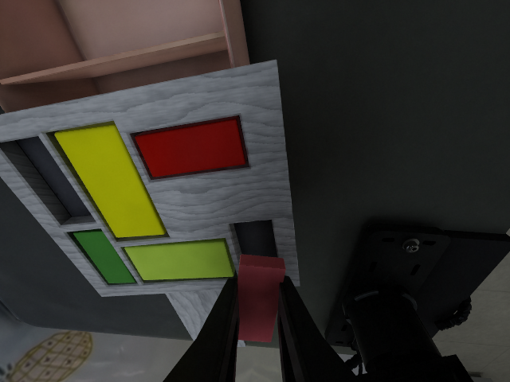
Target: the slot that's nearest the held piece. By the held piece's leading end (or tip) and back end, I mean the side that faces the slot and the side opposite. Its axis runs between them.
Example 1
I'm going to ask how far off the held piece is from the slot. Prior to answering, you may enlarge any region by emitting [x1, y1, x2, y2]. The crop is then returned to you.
[160, 190, 330, 360]
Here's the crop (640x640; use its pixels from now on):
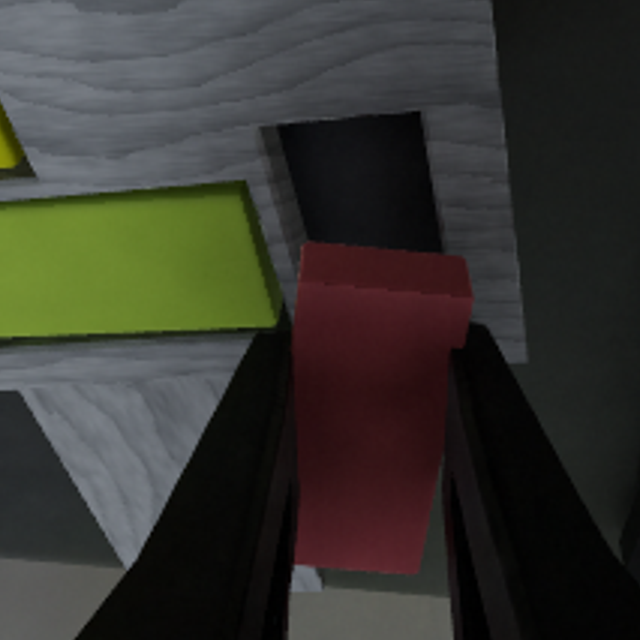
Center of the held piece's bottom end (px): (363, 390)
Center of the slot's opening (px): (366, 246)
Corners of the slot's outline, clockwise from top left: (254, 128), (422, 111), (461, 346), (321, 354)
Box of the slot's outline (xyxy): [254, 111, 461, 354]
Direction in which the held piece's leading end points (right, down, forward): [0.00, -0.34, 0.94]
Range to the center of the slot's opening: 12.1 cm
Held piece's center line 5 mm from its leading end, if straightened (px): (360, 429)
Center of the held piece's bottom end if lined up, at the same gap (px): (358, 371)
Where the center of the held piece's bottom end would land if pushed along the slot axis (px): (370, 265)

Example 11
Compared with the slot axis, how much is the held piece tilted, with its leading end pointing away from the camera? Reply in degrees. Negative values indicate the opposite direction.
11

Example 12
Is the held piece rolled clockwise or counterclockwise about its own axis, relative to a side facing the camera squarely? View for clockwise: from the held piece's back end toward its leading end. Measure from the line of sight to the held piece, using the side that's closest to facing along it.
Clockwise

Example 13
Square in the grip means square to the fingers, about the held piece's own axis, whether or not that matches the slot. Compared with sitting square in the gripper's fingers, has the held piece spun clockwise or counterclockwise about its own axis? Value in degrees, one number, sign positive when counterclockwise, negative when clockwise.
-7

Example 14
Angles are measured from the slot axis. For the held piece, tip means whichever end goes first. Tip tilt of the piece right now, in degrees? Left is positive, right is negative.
+3°

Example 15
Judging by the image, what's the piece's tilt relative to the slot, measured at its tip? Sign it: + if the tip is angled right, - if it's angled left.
-3°

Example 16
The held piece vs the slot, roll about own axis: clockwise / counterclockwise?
Clockwise

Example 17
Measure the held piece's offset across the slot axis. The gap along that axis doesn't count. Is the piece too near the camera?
No

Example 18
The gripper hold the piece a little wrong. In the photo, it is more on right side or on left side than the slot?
Right side

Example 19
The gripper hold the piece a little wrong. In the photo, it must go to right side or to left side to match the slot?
Left side
